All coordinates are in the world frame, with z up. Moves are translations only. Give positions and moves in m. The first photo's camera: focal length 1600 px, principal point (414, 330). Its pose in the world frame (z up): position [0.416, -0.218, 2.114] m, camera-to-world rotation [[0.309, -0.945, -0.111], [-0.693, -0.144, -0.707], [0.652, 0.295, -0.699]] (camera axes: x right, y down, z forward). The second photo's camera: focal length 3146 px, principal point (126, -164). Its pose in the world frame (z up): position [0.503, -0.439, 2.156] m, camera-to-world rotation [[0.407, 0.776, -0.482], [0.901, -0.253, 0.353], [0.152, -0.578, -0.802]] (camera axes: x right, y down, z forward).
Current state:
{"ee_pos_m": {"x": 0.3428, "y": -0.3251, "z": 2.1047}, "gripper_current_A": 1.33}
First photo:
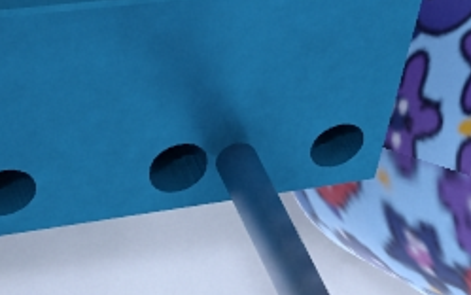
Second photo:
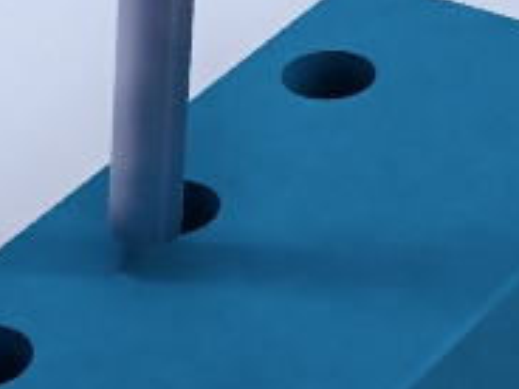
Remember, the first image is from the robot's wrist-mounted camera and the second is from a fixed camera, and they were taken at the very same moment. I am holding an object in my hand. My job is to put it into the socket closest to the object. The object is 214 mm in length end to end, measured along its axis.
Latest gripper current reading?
1.33 A
